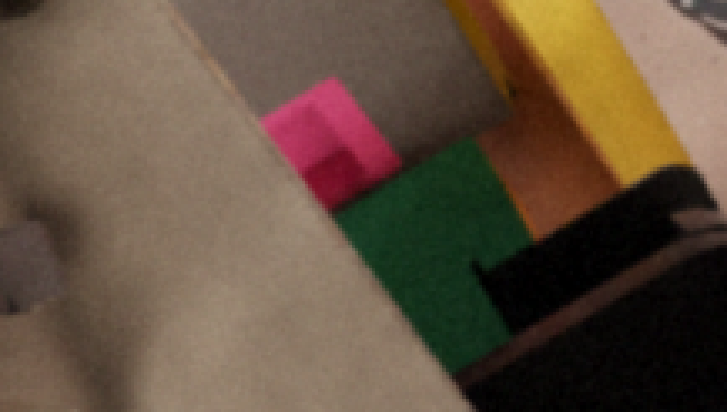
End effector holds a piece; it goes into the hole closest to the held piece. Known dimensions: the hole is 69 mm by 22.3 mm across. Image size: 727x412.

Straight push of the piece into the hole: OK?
Not yet. Swing the piece's rear end 4° left and 5° away from the camera, pivoting on its leading end. Shift the piece 33 mm left and 7 mm away from the camera. Then push it straight in.
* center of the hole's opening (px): (218, 210)
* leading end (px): (363, 250)
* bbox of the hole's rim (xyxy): [69, 98, 368, 315]
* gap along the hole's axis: 24 mm
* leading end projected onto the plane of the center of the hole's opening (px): (364, 202)
